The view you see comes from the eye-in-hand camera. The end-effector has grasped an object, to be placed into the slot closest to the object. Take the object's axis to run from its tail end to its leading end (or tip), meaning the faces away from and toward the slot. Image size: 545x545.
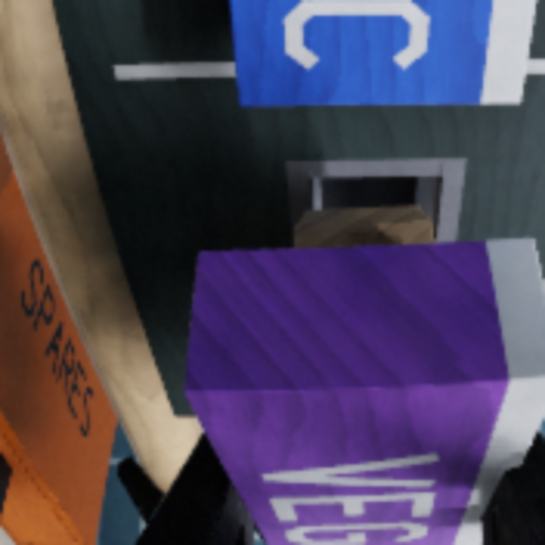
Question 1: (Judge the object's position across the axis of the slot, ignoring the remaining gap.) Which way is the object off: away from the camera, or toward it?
toward

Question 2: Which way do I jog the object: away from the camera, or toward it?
away

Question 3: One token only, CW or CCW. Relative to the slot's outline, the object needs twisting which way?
CW

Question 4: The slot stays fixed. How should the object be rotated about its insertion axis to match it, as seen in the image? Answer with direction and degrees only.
clockwise 2 degrees

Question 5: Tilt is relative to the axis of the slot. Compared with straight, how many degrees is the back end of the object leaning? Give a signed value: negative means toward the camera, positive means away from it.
+7°

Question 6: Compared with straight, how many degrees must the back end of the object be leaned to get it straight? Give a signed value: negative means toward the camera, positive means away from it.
-7°

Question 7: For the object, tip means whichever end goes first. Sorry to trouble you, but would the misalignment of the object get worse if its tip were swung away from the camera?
No

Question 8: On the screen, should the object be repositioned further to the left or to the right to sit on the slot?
It should be repositioned further to the right.
